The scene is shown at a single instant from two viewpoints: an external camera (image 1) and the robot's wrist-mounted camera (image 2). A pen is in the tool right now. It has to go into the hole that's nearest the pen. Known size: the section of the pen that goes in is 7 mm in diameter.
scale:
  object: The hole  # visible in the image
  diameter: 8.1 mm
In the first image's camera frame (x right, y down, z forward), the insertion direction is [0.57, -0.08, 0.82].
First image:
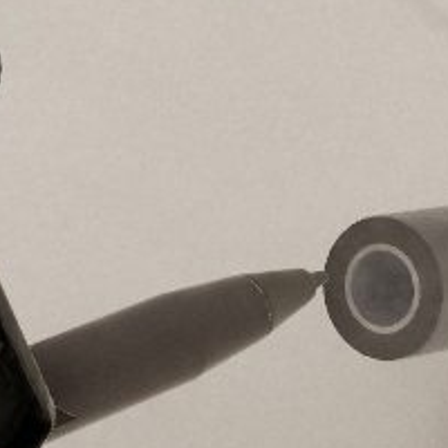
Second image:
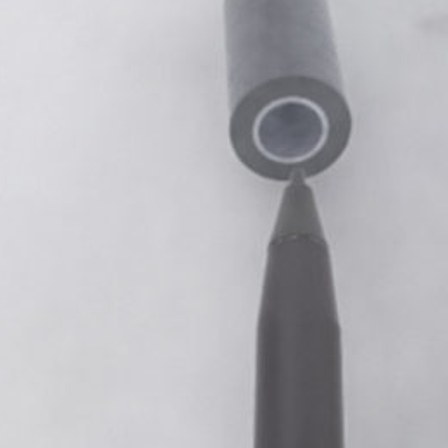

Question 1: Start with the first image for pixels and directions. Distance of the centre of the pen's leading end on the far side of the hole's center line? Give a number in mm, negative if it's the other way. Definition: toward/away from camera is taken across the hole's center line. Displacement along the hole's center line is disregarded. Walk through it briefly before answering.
The first image: leading end at [327, 274], hole at [382, 288]
The second image: leading end at [297, 168], hole at [290, 131]
Let g be the gap along the axis, d the offset away from the first image's camera, and s the offset downward in the first image
s ≈ -2.3 mm
In the first image it looks 5.3 mm out along the axis: 0.56 g + 0.83 d = 5.3
In the second image it looks 0.3 mm across the axis (right is positive): -0.88 d + 0.47 s = 0.3
Solving: g = 11.8 mm, d = -1.6 mm
So: -1.6
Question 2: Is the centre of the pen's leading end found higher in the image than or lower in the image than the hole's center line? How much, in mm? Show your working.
Leading end at [327, 274], hole at [382, 288]
Gap along the axis ≈ 11.8 mm
Pushed straight in, it lands at [390, 264]
Its miss has a component of 22.1 px up in the image
Scale that way ≈ 9.46 px/mm
Offset = 22.1 / 9.46 = 2.3 mm
So: 2.3 mm higher
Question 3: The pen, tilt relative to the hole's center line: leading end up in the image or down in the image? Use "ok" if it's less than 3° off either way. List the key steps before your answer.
Leading end at [327, 274]
30 mm back along its center line: [115, 362]
If it were straight, that would be at [148, 303]
The difference has a component of 53.7 px down in the image
At about 10.42 px/mm, that's 53.7 / 10.42 = 5.2 mm
Its tail end leans asin(5.2 / 30) = 10° that way, so its leading end points up in the image
So: up
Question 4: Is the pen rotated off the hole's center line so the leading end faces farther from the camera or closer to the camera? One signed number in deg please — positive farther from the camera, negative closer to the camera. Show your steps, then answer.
Leading end at [327, 274]
30 mm back along its center line: [115, 362]
If it were straight, that would be at [148, 303]
The difference has a component of 48.9 px farther from the camera
At about 8.15 px/mm, that's 48.9 / 8.15 = 6.0 mm
Its tail end leans asin(6.0 / 30) = 12° that way, so its leading end points closer to the camera
So: -12
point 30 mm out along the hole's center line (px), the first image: [212, 317]
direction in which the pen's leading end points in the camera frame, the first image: [0.68, -0.27, 0.68]
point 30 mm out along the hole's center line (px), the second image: [310, 294]
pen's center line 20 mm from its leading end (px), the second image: [298, 318]
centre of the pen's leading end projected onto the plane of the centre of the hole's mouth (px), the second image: [290, 111]
